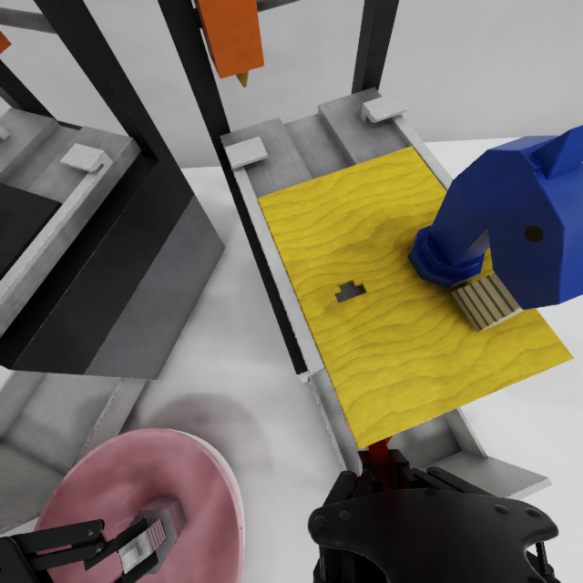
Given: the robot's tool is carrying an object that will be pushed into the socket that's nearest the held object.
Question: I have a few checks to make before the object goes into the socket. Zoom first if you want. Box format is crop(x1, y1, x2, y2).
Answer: crop(90, 470, 200, 580)
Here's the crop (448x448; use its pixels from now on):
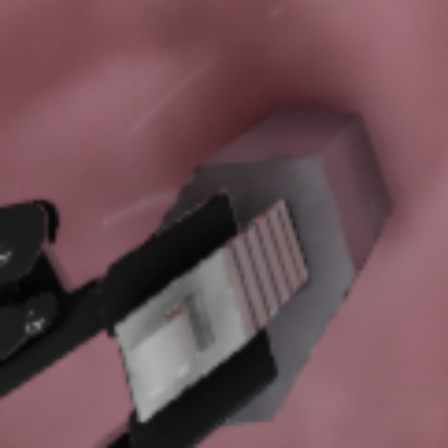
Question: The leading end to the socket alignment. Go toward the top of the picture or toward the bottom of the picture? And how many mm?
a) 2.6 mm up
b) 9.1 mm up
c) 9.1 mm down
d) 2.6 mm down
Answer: d
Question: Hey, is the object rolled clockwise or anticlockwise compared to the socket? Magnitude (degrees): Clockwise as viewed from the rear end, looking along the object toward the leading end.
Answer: Anticlockwise, 1.4°
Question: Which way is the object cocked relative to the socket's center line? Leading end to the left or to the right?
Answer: Right
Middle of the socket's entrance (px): (235, 287)
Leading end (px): (233, 282)
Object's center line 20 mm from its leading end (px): (197, 318)
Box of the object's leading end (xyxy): [155, 198, 308, 374]
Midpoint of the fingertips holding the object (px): (258, 270)
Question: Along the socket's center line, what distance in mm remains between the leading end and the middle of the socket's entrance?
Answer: Can't tell exactly from nearly end-on: probably 7 to 35 mm. A look from the side would settle it.
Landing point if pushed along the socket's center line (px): (246, 266)
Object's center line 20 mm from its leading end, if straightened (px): (208, 313)
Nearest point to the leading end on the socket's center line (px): (221, 305)
